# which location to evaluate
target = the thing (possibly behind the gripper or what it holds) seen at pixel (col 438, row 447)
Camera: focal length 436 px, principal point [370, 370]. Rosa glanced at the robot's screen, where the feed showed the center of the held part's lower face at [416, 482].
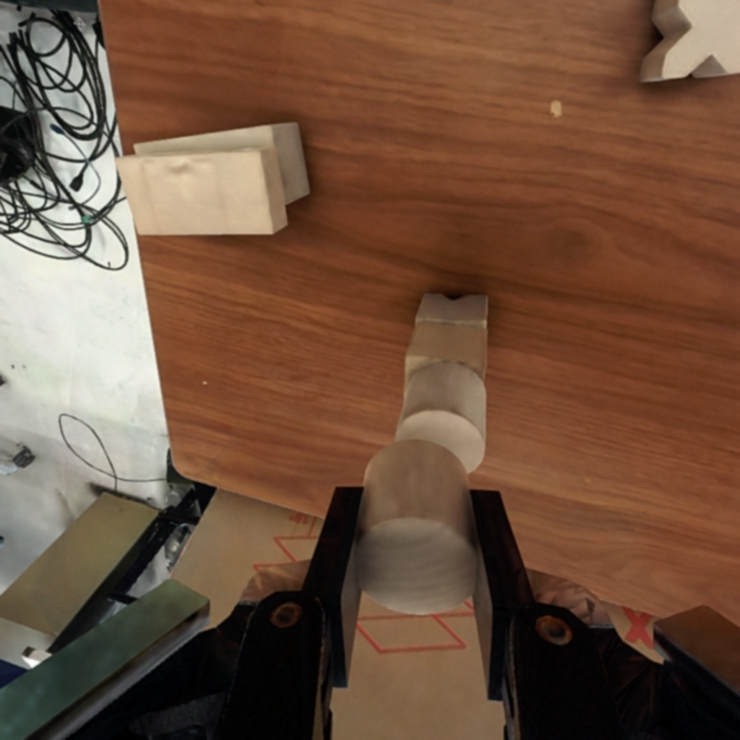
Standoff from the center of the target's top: 20.0 mm
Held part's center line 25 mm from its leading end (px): [415, 553]
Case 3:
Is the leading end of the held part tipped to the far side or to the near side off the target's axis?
Far side
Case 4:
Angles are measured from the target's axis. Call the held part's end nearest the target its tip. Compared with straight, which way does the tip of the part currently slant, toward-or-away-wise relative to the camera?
Away from the camera
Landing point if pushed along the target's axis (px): [425, 436]
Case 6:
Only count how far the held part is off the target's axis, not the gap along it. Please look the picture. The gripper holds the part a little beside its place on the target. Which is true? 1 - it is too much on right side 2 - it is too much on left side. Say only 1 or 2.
2
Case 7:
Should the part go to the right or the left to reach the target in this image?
The right
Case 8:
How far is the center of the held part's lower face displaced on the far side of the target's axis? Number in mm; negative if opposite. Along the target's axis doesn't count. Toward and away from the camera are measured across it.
-3.1
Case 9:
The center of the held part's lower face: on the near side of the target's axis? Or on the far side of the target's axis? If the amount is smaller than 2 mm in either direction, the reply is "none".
Near side
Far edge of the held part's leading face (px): [410, 521]
